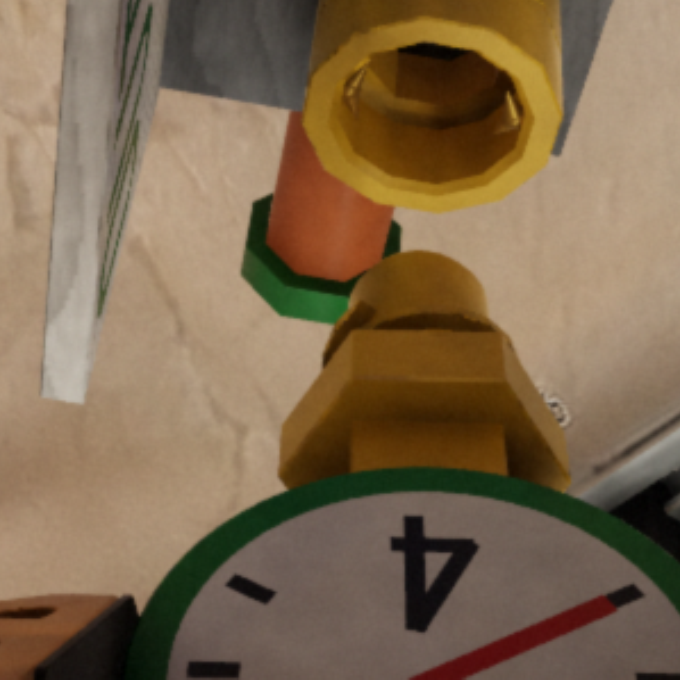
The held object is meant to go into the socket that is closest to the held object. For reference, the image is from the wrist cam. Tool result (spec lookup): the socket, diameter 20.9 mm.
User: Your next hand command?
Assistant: Tilt the held object's rear end 3.2° left and 11.7° away from the camera, pivoting on its leading end. Shift the held object 0.7 cm towards the camera. Then guide it straight in.
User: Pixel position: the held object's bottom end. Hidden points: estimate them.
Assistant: (417, 299)
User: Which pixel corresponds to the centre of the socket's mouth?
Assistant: (430, 121)
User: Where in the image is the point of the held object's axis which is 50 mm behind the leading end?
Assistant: (430, 650)
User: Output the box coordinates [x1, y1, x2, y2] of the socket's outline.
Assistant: [335, 46, 527, 190]
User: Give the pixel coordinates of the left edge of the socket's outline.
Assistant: (334, 115)
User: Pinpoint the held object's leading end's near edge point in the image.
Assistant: (420, 243)
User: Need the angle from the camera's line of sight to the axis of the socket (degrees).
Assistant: 41.2°
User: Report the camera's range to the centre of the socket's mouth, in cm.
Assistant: 19.7 cm
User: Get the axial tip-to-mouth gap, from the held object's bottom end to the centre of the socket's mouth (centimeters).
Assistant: 2.1 cm
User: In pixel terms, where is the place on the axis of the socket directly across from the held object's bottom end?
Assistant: (423, 251)
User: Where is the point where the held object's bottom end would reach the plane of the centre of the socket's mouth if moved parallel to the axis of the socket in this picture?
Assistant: (425, 168)
